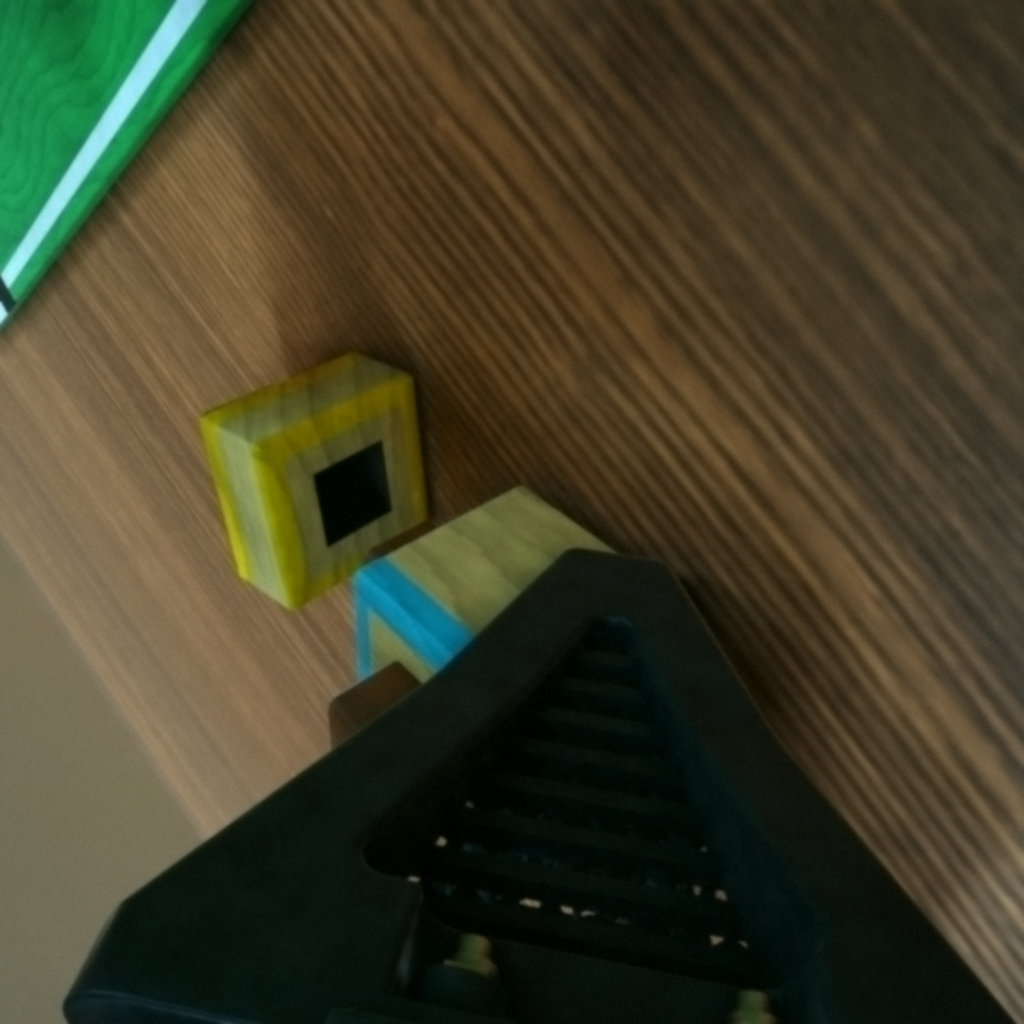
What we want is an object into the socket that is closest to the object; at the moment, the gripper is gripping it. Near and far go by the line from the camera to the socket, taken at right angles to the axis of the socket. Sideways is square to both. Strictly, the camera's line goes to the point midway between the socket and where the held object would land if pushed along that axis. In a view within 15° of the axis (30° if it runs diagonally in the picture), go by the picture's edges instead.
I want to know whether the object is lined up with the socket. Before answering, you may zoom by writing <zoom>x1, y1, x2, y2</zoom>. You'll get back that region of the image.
<zoom>220, 380, 570, 730</zoom>
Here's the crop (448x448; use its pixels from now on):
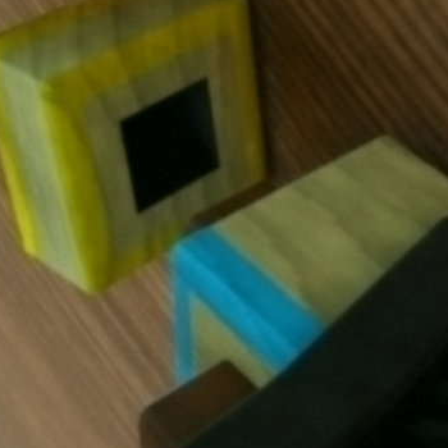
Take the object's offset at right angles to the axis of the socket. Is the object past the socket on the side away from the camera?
Yes
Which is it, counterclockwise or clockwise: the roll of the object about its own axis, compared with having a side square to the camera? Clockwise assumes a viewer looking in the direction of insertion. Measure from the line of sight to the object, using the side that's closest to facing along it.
Clockwise
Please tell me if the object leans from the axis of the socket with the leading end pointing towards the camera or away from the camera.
Towards
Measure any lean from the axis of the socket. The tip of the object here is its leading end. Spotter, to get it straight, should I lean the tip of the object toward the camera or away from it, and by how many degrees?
Away from the camera, 4°
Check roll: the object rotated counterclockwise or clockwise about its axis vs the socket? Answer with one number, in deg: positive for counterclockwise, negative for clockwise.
-1
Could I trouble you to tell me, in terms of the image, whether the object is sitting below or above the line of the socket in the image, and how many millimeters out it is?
Below, 6.5 mm
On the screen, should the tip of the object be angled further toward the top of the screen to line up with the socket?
No
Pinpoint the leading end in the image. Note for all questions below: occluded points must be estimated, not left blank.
[222, 232]
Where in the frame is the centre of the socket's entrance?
[172, 145]
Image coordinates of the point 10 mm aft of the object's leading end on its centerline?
[273, 276]
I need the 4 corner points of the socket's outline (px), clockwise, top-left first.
[118, 121], [208, 75], [221, 167], [137, 216]
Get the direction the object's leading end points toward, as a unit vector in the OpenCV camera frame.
[-0.68, -0.50, 0.53]
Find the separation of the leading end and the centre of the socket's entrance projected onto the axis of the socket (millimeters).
10.3
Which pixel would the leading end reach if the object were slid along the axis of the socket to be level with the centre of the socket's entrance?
[169, 201]
